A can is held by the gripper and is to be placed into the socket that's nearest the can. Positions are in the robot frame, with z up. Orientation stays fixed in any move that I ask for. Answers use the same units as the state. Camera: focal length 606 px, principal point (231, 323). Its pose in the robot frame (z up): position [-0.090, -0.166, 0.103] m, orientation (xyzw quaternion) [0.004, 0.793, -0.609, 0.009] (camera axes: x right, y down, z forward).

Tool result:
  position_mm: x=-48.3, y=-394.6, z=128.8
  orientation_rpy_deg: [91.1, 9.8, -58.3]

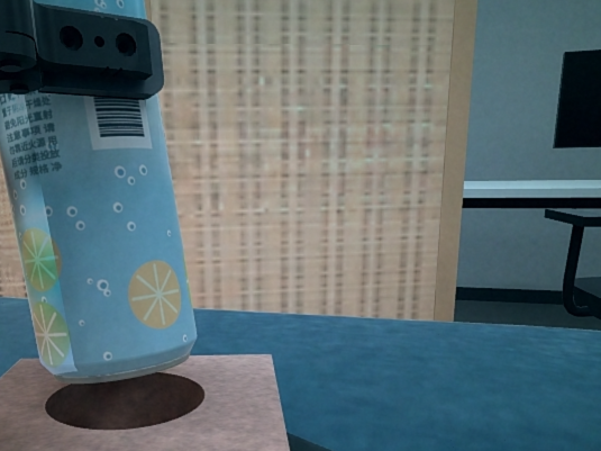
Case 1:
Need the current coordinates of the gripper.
x=-48.3, y=-394.6, z=128.8
